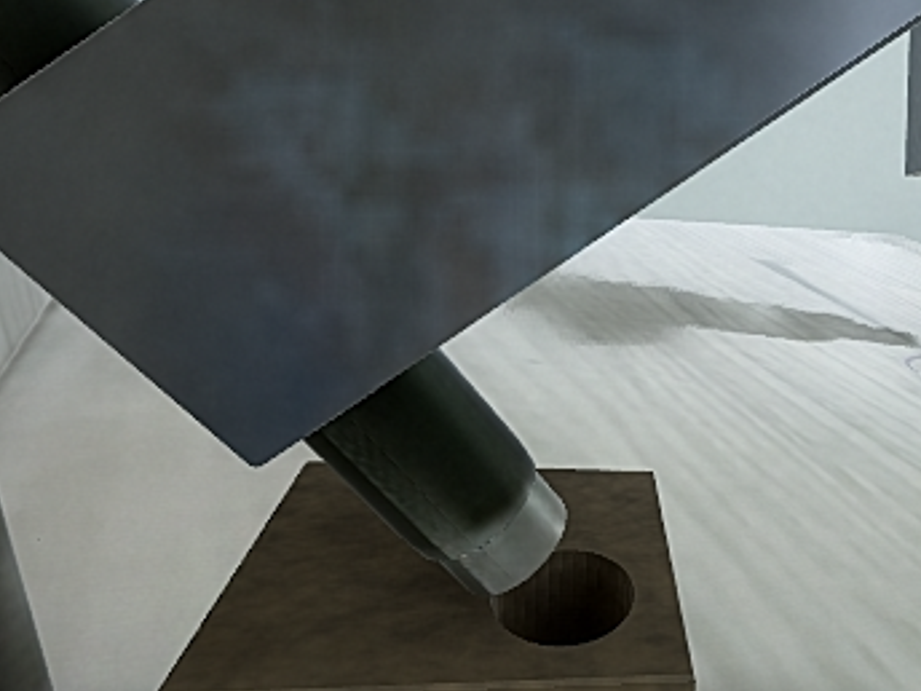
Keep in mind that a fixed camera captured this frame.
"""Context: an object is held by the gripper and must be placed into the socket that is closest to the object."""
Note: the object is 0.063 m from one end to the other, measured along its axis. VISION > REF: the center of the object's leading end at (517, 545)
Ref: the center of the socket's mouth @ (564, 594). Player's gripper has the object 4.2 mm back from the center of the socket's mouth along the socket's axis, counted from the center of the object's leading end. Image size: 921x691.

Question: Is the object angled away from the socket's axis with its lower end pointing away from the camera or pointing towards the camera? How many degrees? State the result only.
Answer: 3° away
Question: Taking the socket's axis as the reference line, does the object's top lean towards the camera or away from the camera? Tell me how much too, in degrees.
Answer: 3° towards
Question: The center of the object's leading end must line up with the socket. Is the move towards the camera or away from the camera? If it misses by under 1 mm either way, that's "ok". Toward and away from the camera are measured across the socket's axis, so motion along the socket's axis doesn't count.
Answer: towards
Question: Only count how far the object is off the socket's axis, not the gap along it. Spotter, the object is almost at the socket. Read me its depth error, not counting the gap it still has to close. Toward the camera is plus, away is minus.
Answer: -2.5 mm
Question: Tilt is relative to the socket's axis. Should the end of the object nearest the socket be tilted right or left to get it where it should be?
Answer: left
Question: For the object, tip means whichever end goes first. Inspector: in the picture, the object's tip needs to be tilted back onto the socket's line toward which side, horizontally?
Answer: Left
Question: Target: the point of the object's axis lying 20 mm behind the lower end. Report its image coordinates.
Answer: (369, 385)
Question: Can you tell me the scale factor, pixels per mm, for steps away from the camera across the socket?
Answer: 5.3
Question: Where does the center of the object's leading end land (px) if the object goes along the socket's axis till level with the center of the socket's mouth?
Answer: (517, 582)
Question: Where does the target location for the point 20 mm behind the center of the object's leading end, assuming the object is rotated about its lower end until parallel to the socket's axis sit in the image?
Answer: (515, 347)
